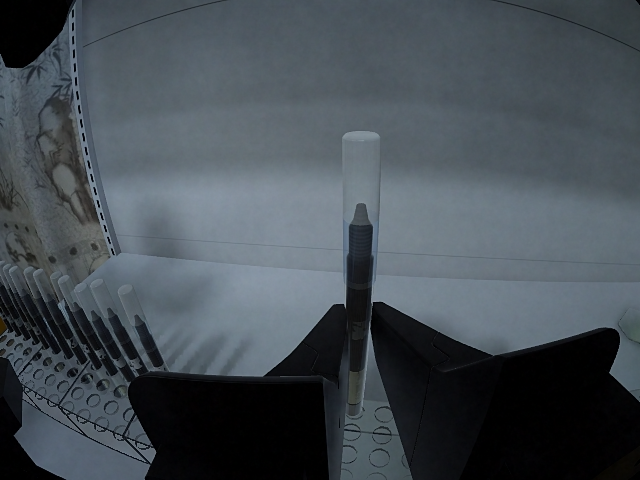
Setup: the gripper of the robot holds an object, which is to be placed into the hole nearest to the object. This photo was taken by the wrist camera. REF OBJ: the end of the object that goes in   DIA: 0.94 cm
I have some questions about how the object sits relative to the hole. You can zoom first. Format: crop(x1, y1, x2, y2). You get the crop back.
crop(290, 350, 420, 480)
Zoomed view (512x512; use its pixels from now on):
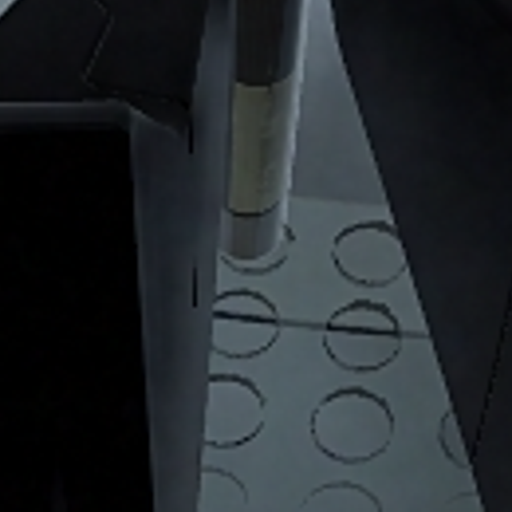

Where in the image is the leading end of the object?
(246,232)

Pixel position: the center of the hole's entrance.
(240,321)

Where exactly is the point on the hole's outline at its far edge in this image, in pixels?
(242,289)

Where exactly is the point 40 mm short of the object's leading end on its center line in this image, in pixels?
(257,59)

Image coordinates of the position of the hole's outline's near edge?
(237,354)

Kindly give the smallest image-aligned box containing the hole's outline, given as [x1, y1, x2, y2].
[202, 289, 278, 354]

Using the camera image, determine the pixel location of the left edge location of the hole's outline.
(201,319)

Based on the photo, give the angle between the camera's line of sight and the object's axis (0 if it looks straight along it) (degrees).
28°

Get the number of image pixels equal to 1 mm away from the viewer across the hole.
5.5

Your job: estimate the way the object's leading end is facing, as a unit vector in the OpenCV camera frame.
[0.05, 0.85, 0.52]

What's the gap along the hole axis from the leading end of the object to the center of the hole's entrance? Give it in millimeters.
34.2 mm

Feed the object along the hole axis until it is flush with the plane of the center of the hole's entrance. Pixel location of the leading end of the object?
(237,344)

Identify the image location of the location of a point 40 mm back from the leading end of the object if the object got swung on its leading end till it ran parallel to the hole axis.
(260,40)

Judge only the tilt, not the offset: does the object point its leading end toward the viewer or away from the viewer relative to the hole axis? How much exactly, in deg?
Away, 4°

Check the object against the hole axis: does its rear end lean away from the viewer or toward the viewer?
Toward

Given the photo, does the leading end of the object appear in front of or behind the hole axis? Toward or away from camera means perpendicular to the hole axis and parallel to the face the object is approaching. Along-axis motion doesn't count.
In front

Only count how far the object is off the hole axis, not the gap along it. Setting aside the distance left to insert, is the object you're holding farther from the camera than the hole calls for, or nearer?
Nearer

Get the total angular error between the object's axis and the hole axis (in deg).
4°
